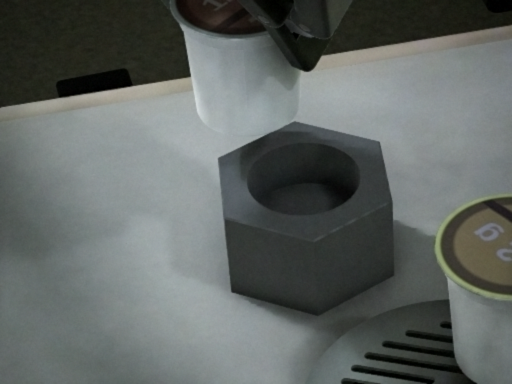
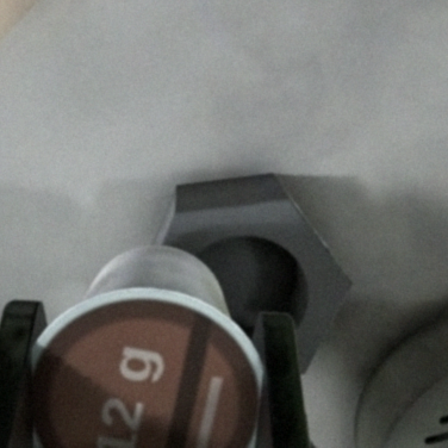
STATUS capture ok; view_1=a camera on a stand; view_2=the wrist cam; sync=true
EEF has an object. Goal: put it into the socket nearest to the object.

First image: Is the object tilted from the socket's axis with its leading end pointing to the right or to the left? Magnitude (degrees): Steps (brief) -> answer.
Leading end at (248, 107)
30 mm back along its center line: (244, 35)
If it were straight, that would be at (243, 37)
The difference has a component of 1.0 px to the right
At about 2.94 px/mm, that's 1.0 / 2.94 = 0.3 mm
Its tail end leans asin(0.3 / 30) = 1° that way, so its leading end points to the left
So: 1 degree left
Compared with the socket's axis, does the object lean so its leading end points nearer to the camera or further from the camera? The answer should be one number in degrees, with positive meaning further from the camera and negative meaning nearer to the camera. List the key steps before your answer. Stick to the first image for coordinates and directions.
Leading end at (248, 107)
30 mm back along its center line: (244, 35)
If it were straight, that would be at (243, 37)
The difference has a component of 1.1 px further from the camera
At about 1.71 px/mm, that's 1.1 / 1.71 = 0.6 mm
Its tail end leans asin(0.6 / 30) = 1° that way, so its leading end points nearer to the camera
So: -1
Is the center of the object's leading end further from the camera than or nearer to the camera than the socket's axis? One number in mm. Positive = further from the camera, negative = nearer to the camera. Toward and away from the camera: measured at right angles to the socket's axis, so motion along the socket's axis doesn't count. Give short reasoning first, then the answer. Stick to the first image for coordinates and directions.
The first image: leading end at (248, 107), socket at (303, 178)
The second image: leading end at (156, 307), socket at (242, 297)
Let g be the gap along the axis, d the offset away from the first image's camera, and s the offset to the right in the first image
s ≈ -17.3 mm
In the first image it looks 26.0 mm out along the axis: 0.77 g + 0.64 d + 0.01 s = 26.0
In the second image it looks -2.1 mm out along the axis: 0.42 g - 0.84 d - 0.34 s = -2.1
Solving: g = 18.4 mm, d = 18.7 mm
So: 18.7
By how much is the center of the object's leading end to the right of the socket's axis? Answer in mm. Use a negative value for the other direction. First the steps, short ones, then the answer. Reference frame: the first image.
Leading end at (248, 107), socket at (303, 178)
Gap along the axis ≈ 18.4 mm
Pushed straight in, it lands at (252, 148)
Its miss has a component of 49.3 px to the left
Scale that way ≈ 2.85 px/mm
Offset = 49.3 / 2.85 = 17.3 mm
So: -17.3
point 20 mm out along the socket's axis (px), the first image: (300, 133)
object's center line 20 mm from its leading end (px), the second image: (152, 343)
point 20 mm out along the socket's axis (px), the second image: (249, 329)
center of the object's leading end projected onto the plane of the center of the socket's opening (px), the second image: (159, 280)
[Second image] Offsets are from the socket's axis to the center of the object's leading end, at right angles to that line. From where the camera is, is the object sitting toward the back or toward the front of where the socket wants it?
front
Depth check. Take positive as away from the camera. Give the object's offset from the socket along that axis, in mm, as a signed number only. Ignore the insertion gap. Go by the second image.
-7.1
